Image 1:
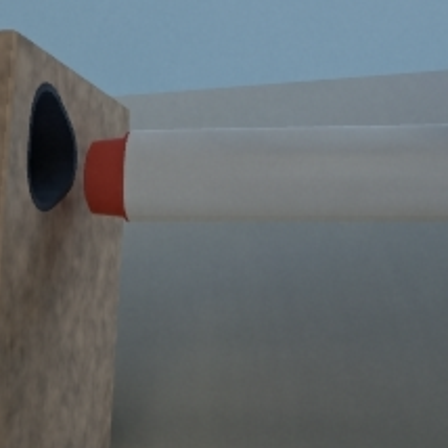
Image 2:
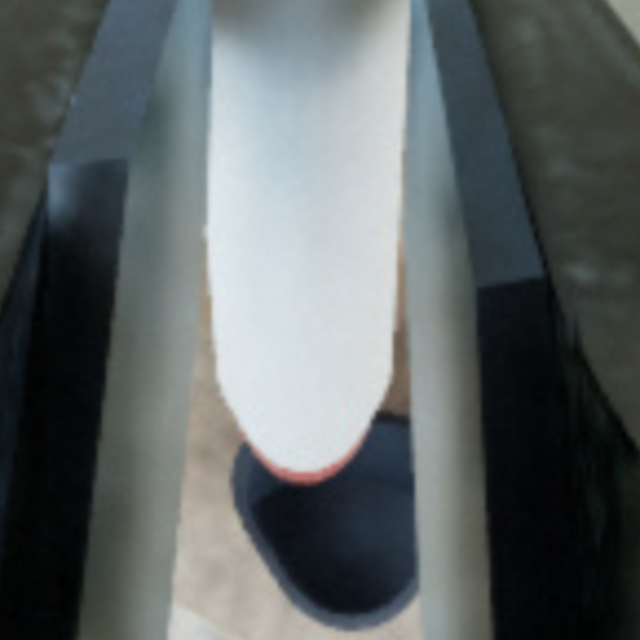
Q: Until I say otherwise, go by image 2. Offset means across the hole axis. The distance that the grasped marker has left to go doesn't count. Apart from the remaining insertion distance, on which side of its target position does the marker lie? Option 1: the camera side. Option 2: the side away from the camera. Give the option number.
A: 2
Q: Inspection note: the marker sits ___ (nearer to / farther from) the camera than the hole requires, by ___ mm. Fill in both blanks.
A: Farther from, 4.7 mm
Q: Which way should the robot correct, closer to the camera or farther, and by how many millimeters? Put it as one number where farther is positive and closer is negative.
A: -4.7 mm
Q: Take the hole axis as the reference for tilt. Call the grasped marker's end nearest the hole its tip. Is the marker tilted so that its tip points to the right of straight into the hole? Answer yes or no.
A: yes
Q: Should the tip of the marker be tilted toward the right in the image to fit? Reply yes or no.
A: no
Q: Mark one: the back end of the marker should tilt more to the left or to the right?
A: right
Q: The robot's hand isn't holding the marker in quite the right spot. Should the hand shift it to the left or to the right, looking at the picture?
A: It should shift it to the right.
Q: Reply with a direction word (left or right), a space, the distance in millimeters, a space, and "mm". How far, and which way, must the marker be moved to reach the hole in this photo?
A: right 4.1 mm
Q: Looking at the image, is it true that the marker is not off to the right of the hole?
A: Yes
